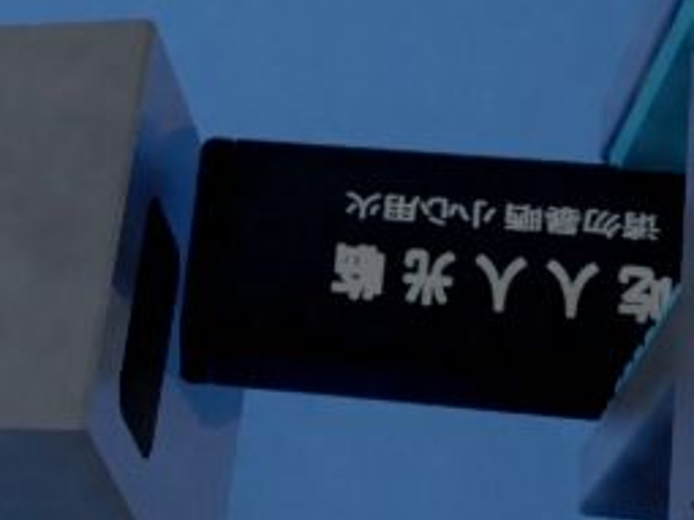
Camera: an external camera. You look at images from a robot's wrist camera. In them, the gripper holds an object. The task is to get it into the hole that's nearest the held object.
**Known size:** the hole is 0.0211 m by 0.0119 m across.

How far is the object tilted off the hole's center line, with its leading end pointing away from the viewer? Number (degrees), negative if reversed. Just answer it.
-11
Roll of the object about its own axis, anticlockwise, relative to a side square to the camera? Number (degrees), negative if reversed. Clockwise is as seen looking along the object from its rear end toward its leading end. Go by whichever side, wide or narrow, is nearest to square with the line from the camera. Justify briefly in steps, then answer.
Across its leading end, its midline runs from [176, 362] to [202, 158]
Square to the camera, that would run from [178, 376] to [200, 140]
So it's rolled about 30° clockwise
Answer: -30
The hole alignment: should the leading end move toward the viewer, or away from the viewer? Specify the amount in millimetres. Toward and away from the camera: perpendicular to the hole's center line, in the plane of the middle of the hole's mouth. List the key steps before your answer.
Leading end at [189, 258], hole at [150, 327]
Gap along the axis ≈ 2.8 mm
Pushed straight in, it lands at [156, 258]
Its miss has a component of 5.8 px away from the viewer
Scale that way ≈ 3.14 px/mm
Offset = 5.8 / 3.14 = 1.8 mm
Answer: toward, 1.8 mm
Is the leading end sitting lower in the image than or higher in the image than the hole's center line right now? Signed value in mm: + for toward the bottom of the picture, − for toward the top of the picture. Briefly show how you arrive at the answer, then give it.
Leading end at [189, 258], hole at [150, 327]
Gap along the axis ≈ 2.8 mm
Pushed straight in, it lands at [156, 258]
Its miss has a component of 69.1 px toward the top of the picture
Scale that way ≈ 11.74 px/mm
Offset = 69.1 / 11.74 = 5.9 mm
Answer: -5.9
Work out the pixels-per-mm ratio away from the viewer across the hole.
3.2
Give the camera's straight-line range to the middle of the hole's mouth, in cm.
22.5 cm
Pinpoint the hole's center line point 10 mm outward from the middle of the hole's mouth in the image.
[268, 328]
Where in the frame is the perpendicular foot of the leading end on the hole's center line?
[183, 328]
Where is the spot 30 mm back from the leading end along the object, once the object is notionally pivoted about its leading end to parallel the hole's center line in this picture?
[560, 256]
